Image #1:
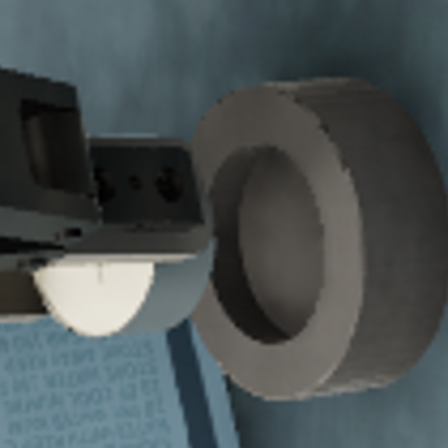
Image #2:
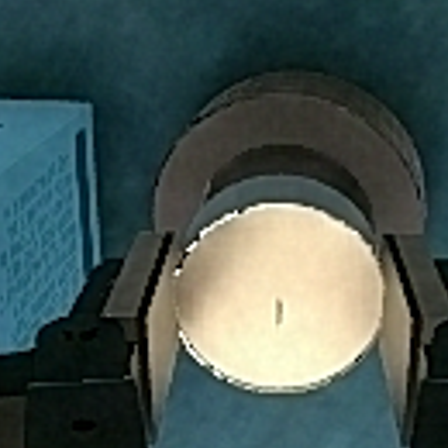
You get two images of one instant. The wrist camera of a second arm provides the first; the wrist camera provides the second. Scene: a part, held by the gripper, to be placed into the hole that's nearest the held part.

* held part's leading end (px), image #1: (148, 232)
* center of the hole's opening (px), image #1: (262, 243)
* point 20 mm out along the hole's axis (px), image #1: (179, 253)
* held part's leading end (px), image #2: (279, 266)
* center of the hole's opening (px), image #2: (285, 229)
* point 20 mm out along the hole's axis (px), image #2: (271, 268)
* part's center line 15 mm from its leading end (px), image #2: (279, 303)
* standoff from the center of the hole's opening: 27.7 mm
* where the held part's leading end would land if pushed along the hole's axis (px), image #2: (297, 212)
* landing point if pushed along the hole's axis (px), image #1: (265, 219)
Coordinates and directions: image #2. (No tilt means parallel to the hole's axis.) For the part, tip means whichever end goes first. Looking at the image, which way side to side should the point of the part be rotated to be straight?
Right
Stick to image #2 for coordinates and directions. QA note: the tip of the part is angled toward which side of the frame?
Left
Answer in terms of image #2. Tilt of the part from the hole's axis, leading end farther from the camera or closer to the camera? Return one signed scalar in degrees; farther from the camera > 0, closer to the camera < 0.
+3
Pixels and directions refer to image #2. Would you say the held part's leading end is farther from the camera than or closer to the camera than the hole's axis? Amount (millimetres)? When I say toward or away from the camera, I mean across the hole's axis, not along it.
closer, 4.8 mm
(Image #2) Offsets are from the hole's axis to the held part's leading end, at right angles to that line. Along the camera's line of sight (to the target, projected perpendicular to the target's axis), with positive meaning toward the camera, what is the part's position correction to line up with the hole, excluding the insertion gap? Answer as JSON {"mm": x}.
{"mm": -4.8}
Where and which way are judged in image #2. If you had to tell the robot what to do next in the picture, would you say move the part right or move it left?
I'd say move it left.
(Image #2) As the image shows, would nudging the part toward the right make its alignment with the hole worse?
Yes
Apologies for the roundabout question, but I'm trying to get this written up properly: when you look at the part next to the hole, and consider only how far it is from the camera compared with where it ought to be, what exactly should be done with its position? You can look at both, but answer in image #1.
Move it farther from the camera
